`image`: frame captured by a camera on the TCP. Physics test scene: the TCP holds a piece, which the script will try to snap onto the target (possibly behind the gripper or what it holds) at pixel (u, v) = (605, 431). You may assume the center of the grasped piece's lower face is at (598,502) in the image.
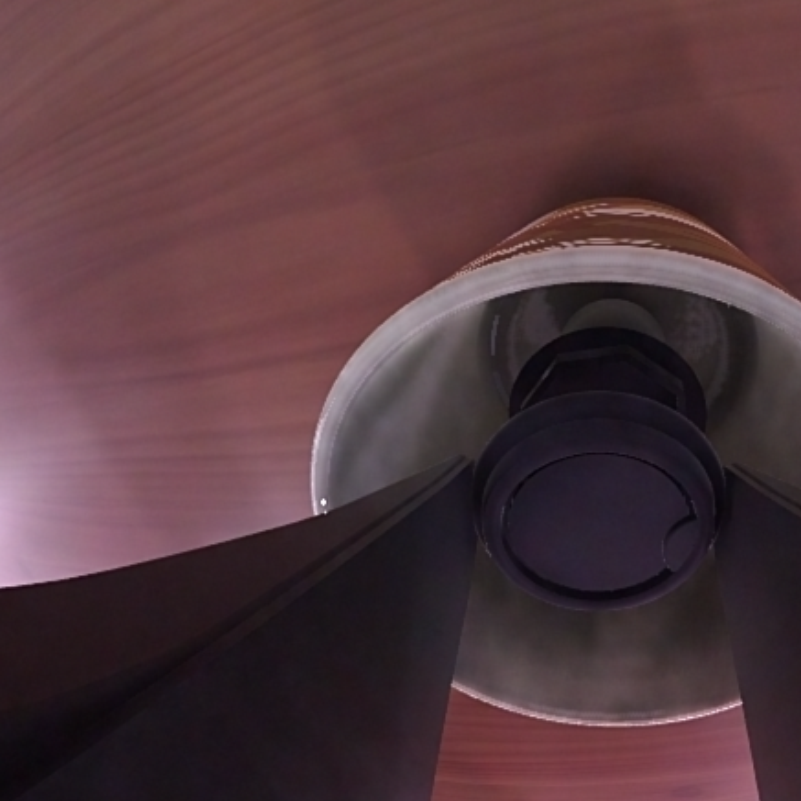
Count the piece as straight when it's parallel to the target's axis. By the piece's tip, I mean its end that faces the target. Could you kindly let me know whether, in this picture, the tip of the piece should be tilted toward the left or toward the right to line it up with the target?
The tip should be tilted toward the right.
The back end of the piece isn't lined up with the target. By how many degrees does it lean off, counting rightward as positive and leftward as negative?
+4°
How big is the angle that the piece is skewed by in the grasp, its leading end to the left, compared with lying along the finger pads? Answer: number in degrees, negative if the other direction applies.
0
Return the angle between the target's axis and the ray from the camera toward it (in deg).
31
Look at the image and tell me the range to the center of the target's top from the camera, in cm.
10.4 cm
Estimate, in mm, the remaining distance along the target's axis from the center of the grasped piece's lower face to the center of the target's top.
20.8 mm
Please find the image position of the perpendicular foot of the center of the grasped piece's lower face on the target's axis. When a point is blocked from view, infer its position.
(599,505)
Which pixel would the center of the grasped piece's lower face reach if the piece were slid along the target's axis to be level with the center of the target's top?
(604,429)
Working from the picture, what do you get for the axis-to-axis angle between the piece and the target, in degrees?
4
